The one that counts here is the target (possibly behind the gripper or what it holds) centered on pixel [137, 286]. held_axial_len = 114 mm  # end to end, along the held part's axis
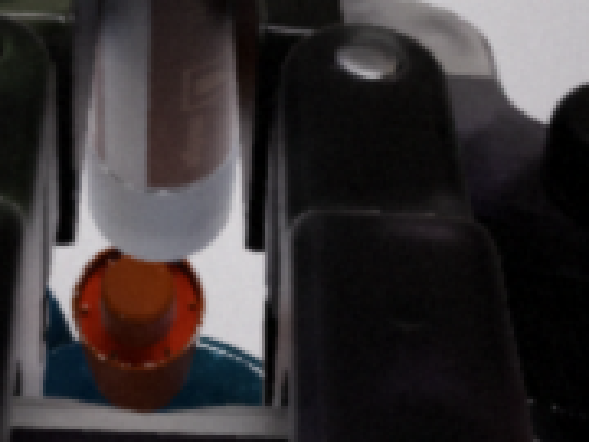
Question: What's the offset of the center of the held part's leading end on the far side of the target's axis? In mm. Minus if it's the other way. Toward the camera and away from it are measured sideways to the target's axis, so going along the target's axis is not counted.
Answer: -2

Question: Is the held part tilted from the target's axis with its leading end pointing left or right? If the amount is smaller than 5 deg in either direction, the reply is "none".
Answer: none
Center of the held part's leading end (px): (160, 194)
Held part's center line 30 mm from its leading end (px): (164, 57)
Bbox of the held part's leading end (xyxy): [87, 130, 233, 263]
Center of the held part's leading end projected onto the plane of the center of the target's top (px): (160, 300)
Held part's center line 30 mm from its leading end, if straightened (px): (159, 64)
